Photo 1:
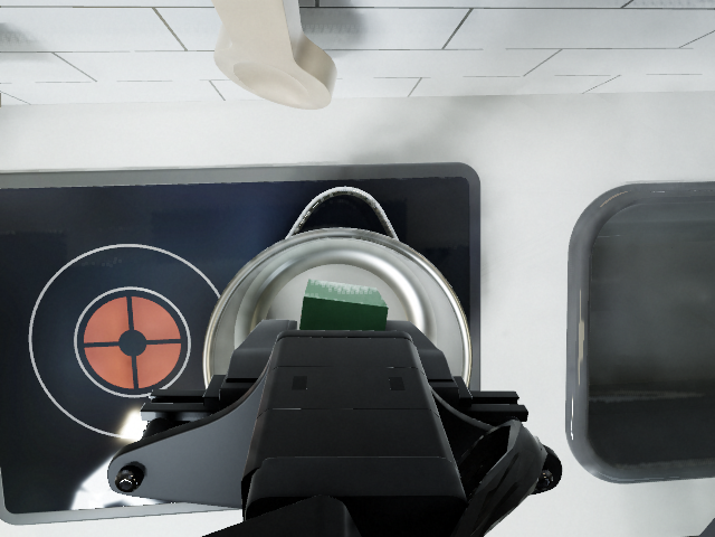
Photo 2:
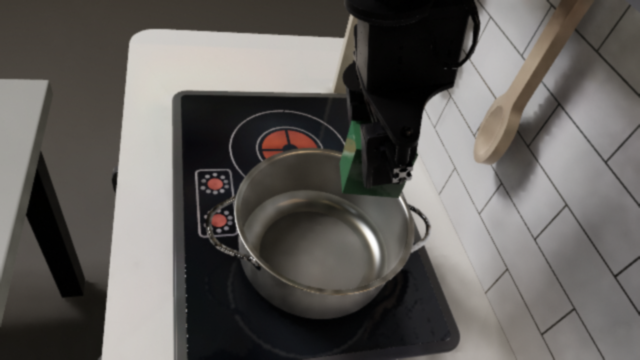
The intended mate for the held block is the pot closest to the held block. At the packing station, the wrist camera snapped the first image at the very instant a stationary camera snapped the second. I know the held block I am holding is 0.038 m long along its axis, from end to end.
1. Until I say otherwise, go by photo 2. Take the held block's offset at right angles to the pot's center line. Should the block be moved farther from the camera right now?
No
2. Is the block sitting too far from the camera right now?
Yes
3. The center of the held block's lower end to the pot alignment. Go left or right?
Left
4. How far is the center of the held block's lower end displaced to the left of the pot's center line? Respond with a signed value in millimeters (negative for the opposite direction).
-18.8
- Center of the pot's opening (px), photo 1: (340, 363)
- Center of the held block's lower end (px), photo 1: (336, 329)
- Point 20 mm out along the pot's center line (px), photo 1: (342, 378)
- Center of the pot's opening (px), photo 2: (326, 212)
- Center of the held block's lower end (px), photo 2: (368, 180)
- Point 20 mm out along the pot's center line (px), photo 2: (332, 192)
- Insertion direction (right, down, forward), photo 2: [-0.18, 0.66, 0.73]
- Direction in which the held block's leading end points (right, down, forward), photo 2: [-0.17, 0.67, 0.72]
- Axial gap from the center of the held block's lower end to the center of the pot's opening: 28.7 mm
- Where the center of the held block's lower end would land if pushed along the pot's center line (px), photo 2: (357, 208)
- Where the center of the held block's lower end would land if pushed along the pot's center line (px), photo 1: (334, 314)
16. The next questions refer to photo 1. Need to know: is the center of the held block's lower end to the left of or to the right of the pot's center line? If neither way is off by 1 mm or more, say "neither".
Left
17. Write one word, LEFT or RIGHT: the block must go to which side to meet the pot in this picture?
RIGHT
